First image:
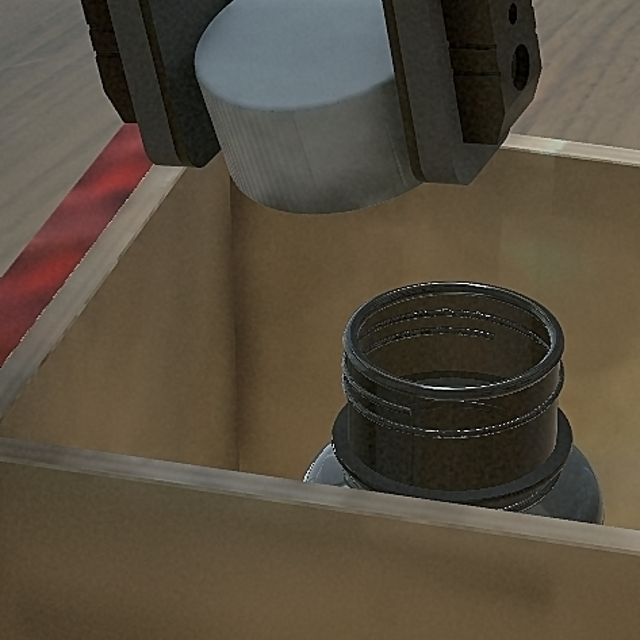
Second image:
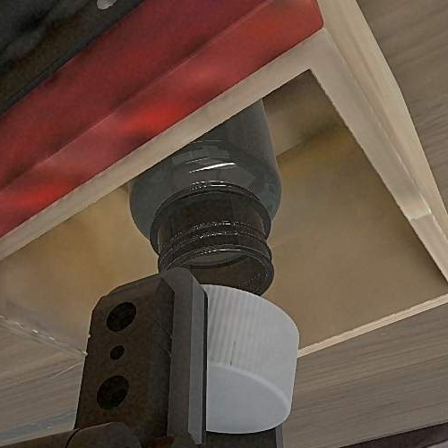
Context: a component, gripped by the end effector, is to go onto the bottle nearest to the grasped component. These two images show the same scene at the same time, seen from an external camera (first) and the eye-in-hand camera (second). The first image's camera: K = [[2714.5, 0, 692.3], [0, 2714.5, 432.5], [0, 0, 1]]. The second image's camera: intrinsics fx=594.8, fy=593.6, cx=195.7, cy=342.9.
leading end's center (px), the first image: (351, 135)
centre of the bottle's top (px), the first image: (454, 332)
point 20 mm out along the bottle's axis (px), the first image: (456, 212)
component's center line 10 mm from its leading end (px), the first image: (333, 79)
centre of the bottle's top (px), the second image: (217, 284)
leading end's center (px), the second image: (220, 330)
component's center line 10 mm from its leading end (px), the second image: (212, 367)
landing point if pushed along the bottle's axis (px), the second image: (207, 242)
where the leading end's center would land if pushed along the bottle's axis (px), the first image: (352, 287)
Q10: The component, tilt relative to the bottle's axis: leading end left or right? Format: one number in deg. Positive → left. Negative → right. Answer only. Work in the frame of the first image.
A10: -14
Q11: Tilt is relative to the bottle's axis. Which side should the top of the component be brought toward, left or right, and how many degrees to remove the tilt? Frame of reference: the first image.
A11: Right, 14°
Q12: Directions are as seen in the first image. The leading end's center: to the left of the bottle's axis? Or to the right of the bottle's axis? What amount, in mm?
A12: left, 15.1 mm
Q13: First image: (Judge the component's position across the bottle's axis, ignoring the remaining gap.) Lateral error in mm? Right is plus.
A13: -15.1 mm
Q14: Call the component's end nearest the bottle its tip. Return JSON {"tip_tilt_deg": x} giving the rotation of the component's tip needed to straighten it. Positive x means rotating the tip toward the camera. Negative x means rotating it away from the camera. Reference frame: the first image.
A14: {"tip_tilt_deg": 9}
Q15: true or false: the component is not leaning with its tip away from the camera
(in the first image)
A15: false
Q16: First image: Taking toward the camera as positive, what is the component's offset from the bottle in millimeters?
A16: -13.1 mm
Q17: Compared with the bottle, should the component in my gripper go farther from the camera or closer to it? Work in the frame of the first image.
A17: It should go closer to the camera.
